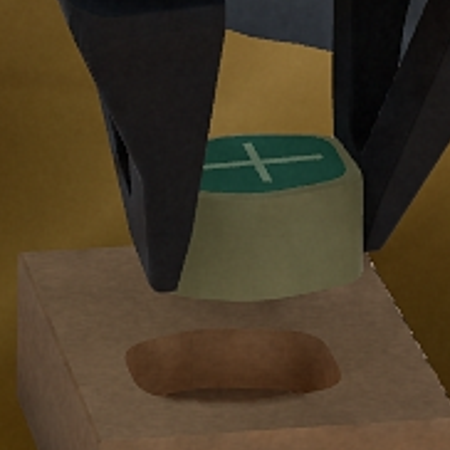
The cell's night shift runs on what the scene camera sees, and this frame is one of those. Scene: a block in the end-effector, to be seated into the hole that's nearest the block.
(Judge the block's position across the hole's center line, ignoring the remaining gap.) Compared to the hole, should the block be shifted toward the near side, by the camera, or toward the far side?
Toward the near side, 3 mm.

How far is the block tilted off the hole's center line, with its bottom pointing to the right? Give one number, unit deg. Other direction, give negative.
2.2

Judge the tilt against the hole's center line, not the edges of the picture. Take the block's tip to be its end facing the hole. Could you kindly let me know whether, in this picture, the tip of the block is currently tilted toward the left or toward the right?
The tip is tilted toward the right.

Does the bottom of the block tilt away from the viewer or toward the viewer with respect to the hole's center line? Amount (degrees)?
0.0 deg
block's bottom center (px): (254, 264)
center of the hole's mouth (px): (232, 364)
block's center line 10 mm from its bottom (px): (254, 202)
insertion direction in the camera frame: [-0.03, 0.90, 0.44]
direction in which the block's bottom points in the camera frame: [0.01, 0.90, 0.44]
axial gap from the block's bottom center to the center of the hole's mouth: 15 mm
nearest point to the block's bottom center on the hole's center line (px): (235, 271)
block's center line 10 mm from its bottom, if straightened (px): (257, 202)
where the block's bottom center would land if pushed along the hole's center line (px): (251, 358)
